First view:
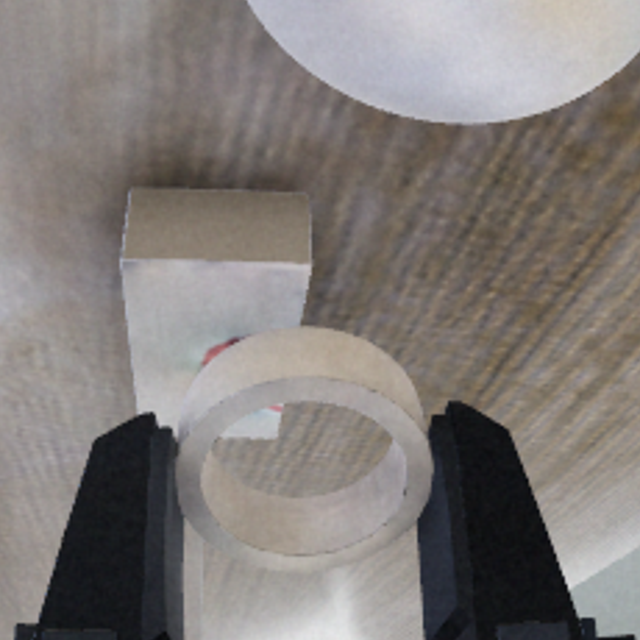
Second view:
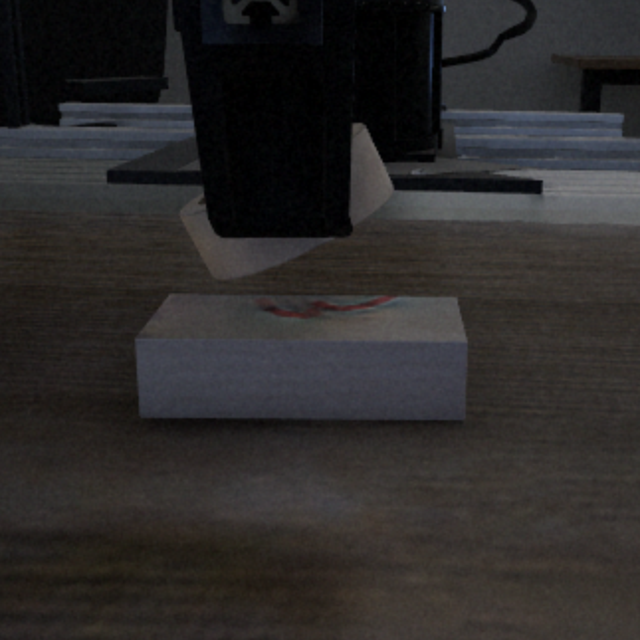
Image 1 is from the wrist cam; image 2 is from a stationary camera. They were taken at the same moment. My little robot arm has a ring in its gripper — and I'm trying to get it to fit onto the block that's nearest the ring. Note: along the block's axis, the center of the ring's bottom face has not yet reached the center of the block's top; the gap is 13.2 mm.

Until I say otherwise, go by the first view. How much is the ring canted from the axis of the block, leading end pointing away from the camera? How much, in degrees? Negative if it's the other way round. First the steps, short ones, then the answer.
If it were straight, the ring would be seen about 63° from end-on
It's seen about 38° from end-on
Its back end leans 63 - 38 = 25° toward the camera, so its leading end points away from the camera
So: 25
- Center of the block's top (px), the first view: (211,365)
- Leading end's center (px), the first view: (300,427)
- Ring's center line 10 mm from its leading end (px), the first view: (303,465)
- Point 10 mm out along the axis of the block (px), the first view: (210,414)
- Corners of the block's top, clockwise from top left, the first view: (118,259), (313,265), (278,439), (140,436)
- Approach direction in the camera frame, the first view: [-0.03, -0.92, 0.40]
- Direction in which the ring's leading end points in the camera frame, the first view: [-0.04, -0.66, 0.75]
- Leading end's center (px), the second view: (304,231)
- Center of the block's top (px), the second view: (307,315)
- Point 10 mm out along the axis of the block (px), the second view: (307,265)
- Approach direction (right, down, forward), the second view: [-0.02, 0.97, 0.25]
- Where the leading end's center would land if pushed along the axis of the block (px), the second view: (304,293)
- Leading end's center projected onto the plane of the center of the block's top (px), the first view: (299,362)

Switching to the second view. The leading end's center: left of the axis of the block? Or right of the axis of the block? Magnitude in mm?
Left, 0.6 mm
